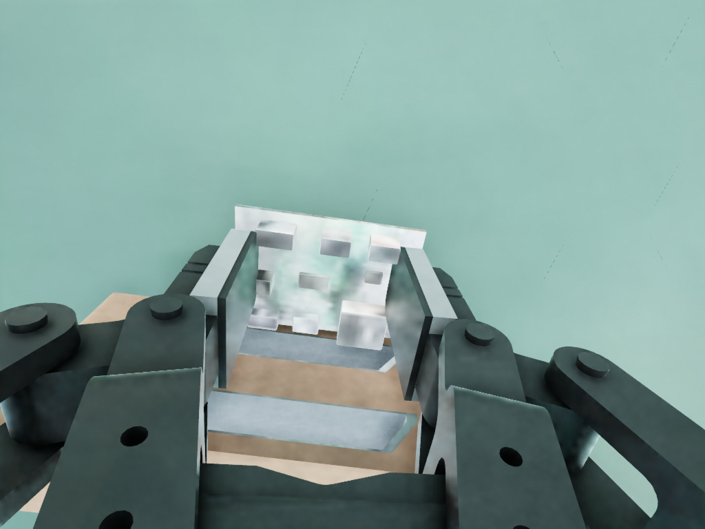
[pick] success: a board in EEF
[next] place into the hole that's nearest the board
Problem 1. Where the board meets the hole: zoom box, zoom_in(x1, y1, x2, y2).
zoom_in(120, 100, 460, 440)
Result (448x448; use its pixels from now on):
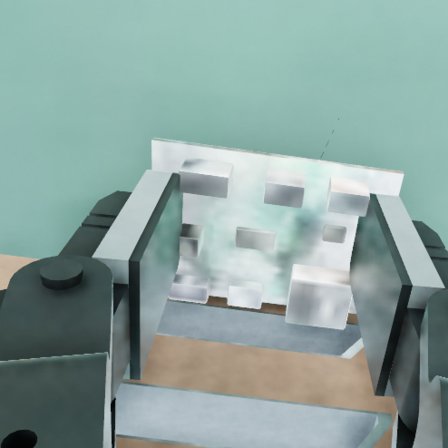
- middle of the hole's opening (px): (249, 327)
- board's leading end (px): (260, 309)
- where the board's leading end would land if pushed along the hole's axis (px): (259, 318)
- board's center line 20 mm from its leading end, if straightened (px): (269, 236)
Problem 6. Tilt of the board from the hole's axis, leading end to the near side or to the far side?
far side
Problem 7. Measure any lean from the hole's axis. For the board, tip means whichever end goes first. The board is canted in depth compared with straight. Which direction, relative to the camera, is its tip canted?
Away from the camera
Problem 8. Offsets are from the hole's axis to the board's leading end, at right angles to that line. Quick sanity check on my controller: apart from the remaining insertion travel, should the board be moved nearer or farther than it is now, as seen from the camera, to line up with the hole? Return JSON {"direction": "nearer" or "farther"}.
{"direction": "nearer"}
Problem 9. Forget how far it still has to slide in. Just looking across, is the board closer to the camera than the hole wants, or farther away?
farther away
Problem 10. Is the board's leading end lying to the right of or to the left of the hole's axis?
right
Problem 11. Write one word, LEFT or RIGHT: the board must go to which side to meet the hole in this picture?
LEFT
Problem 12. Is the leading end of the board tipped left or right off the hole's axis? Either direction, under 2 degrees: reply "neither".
neither
